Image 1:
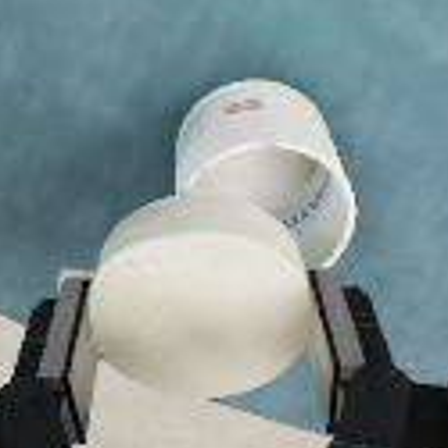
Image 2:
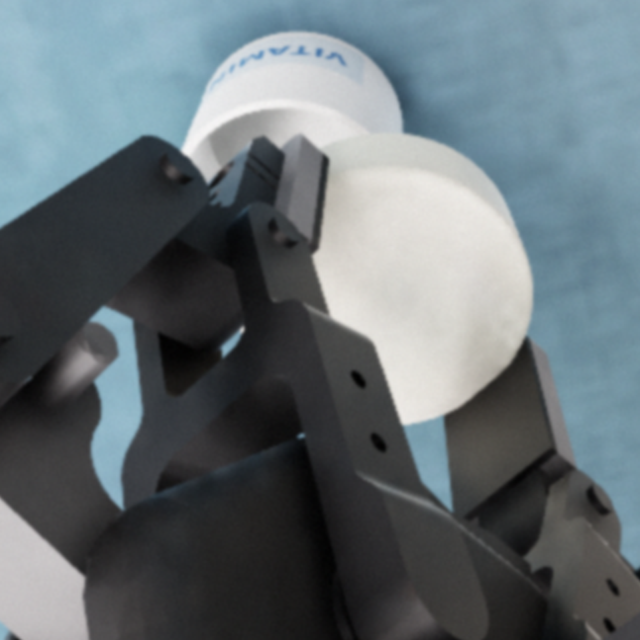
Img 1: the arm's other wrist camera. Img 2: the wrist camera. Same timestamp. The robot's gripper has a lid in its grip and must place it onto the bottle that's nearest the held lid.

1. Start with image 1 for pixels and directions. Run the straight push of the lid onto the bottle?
Not yet. Move the lid 18 mm to the right and 10 mm nearer to the camera. Then slide it straight on.
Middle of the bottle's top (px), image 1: (265, 222)
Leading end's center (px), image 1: (200, 278)
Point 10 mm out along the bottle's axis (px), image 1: (269, 242)
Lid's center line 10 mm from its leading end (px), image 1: (200, 302)
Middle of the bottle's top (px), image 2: (286, 209)
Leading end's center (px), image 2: (384, 255)
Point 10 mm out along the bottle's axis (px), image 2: (282, 233)
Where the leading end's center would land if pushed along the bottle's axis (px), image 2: (384, 232)
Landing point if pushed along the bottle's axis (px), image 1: (200, 257)

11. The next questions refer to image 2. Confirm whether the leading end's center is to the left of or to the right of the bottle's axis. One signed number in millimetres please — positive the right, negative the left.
20
